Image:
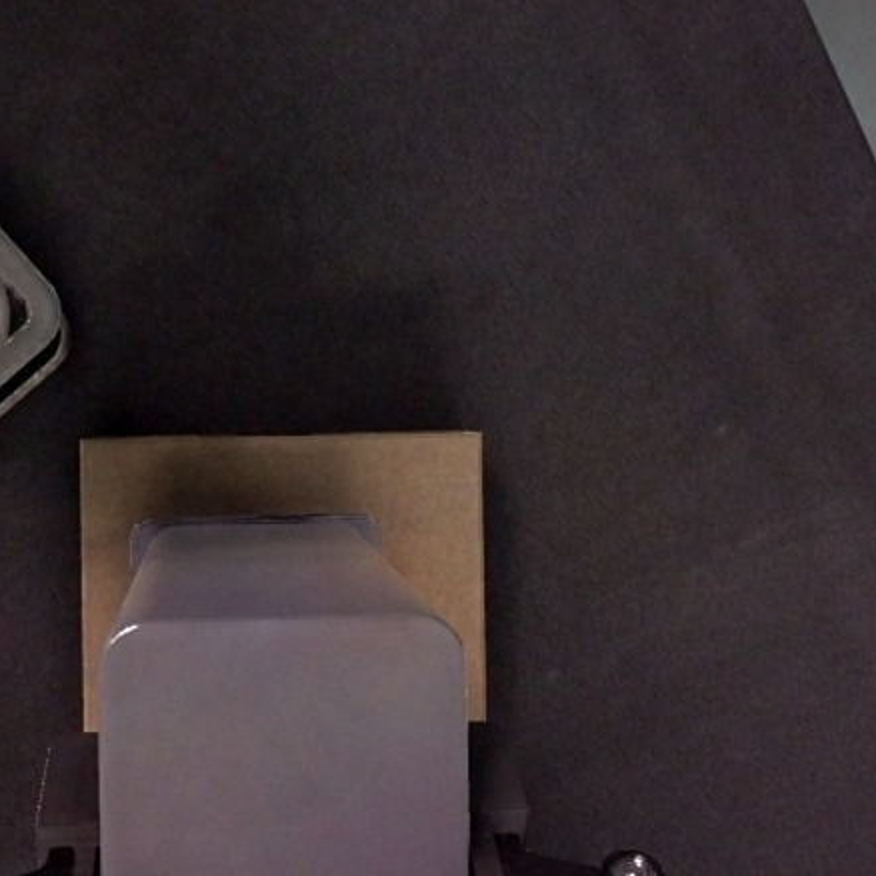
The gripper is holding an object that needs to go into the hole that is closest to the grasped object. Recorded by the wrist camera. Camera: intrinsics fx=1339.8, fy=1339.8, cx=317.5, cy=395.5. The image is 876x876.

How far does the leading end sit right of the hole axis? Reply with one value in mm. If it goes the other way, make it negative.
0.5
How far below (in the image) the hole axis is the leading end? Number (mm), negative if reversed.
-2.6
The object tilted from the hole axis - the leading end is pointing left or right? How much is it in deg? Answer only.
Right, 0.4°
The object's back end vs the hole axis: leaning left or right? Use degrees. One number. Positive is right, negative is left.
-0.4
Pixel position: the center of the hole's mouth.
[252, 663]
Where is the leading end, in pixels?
[258, 669]
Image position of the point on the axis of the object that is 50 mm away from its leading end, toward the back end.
[267, 727]
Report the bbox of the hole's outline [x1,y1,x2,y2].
[129, 512, 374, 816]
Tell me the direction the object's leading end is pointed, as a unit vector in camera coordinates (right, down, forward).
[-0.07, 0.01, 1.00]
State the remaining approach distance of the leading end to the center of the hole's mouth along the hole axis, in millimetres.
Unclear from nearly end-on: about 13 to 44 mm. A side view would help.
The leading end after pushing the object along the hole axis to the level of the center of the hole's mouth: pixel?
[255, 651]
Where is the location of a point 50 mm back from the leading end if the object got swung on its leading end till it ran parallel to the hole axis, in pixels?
[269, 727]
